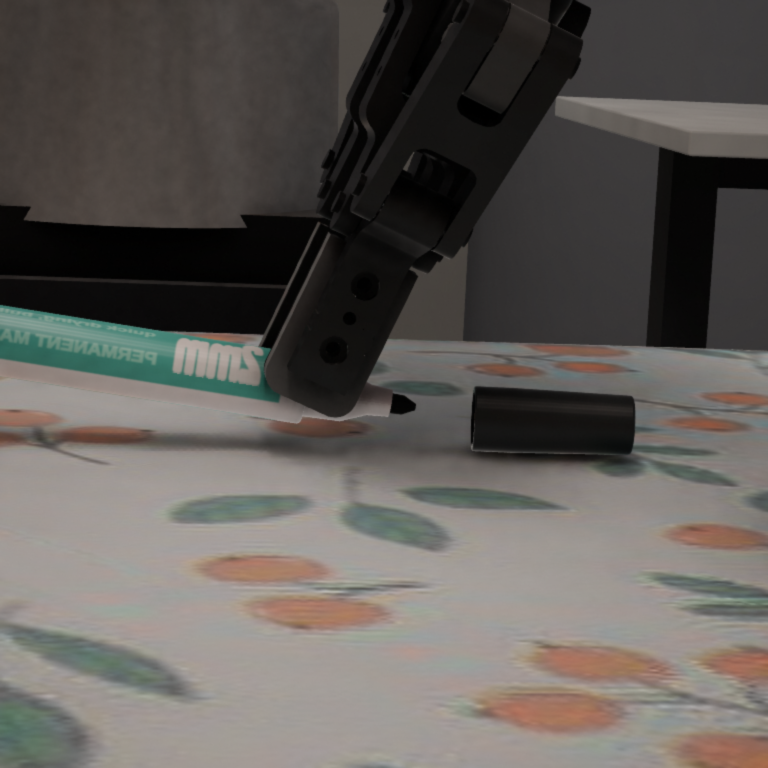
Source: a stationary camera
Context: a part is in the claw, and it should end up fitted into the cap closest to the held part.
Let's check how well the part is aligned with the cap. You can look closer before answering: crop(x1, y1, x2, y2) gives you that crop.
crop(350, 300, 530, 480)
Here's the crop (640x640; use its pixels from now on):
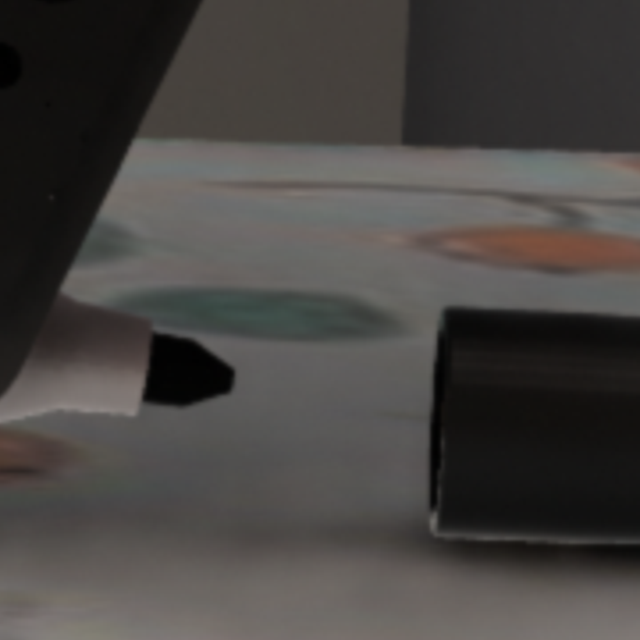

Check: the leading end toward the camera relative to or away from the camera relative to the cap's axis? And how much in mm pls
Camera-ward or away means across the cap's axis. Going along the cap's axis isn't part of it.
Can't tell exactly from this view: somewhere between 15.0 mm toward and 2.0 mm away. A closer look or another angle would help.

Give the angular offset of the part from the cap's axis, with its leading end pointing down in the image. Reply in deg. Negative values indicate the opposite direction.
7

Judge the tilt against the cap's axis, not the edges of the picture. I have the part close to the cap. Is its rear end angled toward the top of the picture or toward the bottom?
Top

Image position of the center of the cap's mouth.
(437, 421)

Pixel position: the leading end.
(232, 380)

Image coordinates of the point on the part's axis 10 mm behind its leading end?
(82, 356)

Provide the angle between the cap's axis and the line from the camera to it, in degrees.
86°

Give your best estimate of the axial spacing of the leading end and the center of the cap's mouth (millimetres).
13.7 mm

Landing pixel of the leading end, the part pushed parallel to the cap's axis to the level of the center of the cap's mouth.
(441, 389)
